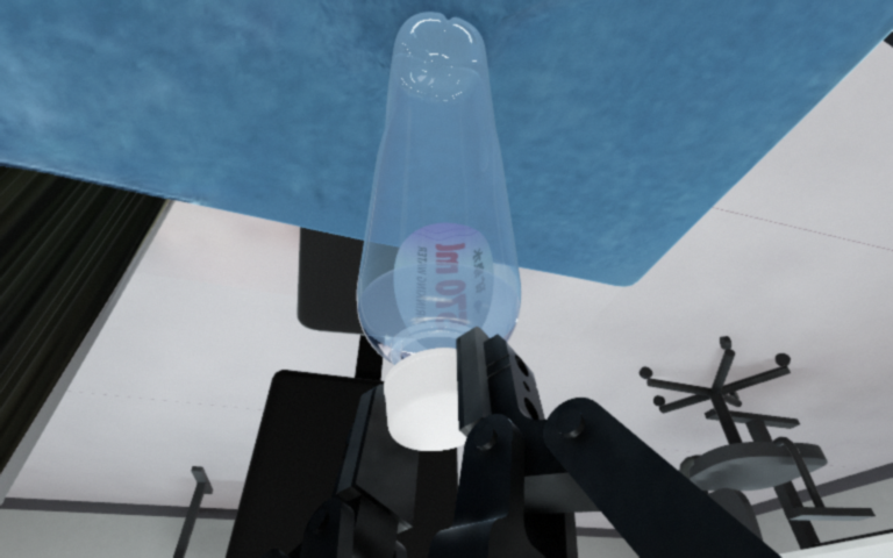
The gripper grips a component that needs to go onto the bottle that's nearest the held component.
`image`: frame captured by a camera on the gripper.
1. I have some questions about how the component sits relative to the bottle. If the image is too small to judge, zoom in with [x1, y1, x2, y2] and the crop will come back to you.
[350, 280, 530, 460]
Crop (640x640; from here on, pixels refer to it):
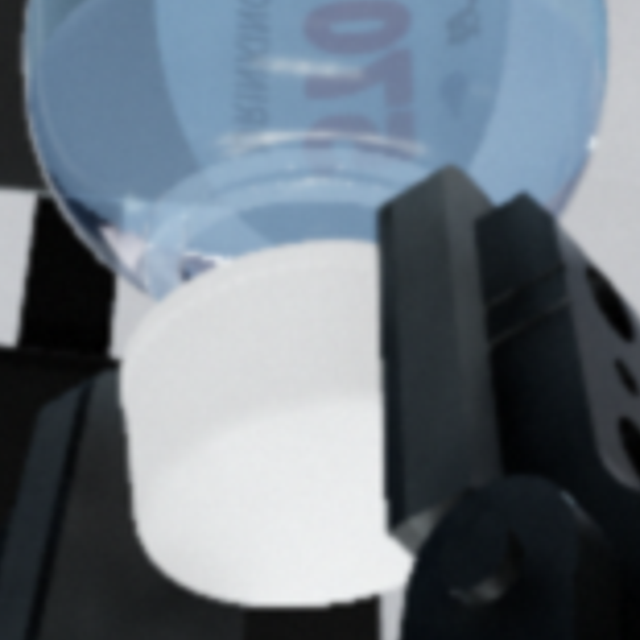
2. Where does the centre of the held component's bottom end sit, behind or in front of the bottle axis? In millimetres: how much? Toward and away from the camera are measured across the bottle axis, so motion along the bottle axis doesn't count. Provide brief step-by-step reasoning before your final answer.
Leading end at (304, 361), bottle at (314, 276)
Gap along the axis ≈ 9.3 mm
Pushed straight on, it lands at (305, 266)
Its miss has a component of 9.5 px toward the viewer
Scale that way ≈ 5.45 px/mm
Offset = 9.5 / 5.45 = 1.7 mm
=> In front, 1.7 mm
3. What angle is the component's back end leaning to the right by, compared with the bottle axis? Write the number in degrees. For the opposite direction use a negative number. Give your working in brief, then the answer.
Leading end at (304, 361)
10 mm back along its center line: (321, 459)
If it were straight, that would be at (303, 471)
The difference has a component of 17.4 px to the right
At about 12.04 px/mm, that's 17.4 / 12.04 = 1.4 mm
Its back end leans asin(1.4 / 10) = 8° that way, so its leading end points to the left
=> 8
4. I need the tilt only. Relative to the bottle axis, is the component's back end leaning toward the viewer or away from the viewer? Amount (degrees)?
Toward, 10 degrees
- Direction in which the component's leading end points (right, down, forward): [-0.16, -0.65, 0.75]
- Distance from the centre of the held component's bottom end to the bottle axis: 1.9 mm
